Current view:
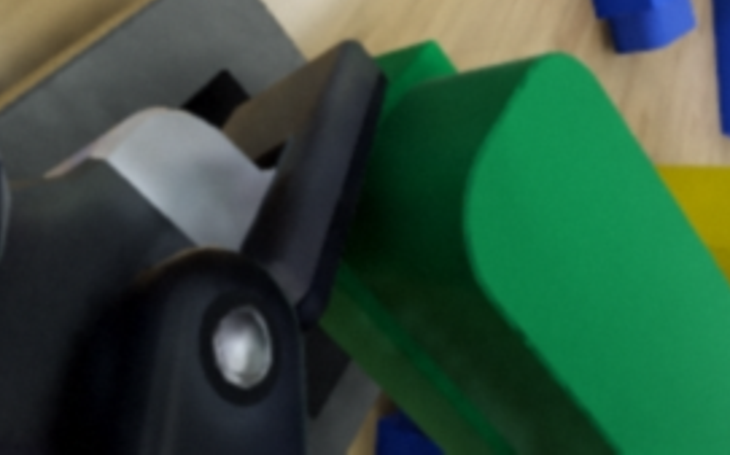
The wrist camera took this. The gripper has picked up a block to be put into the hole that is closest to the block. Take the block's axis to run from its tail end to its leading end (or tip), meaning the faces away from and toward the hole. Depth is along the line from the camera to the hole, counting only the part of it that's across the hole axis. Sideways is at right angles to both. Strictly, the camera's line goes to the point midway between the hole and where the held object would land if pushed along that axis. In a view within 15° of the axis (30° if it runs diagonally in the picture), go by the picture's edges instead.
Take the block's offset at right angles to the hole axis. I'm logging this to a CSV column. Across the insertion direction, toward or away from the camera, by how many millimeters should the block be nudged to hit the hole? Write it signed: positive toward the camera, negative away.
5.5
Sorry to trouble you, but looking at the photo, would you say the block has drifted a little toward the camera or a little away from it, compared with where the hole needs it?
away
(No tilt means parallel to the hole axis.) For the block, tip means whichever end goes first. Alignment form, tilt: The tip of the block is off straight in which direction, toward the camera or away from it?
The tip is off straight by 5° away from the camera.
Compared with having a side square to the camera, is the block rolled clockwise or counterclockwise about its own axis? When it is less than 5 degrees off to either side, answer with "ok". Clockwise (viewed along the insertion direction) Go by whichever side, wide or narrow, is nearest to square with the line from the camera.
Clockwise
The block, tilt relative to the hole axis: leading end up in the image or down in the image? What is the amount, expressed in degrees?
Down, 1 degree
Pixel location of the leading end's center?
(418, 273)
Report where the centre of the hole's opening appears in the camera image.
(270, 245)
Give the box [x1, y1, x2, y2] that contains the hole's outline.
[79, 66, 400, 422]
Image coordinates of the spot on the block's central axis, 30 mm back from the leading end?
(579, 299)
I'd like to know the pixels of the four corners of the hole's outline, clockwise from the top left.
(79, 198), (225, 66), (400, 277), (314, 422)
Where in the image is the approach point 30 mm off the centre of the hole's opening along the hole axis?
(366, 265)
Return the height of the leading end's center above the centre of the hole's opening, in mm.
36.4 mm
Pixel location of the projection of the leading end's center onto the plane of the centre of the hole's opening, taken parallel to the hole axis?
(293, 247)
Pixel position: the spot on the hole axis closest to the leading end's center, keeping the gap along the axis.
(392, 271)
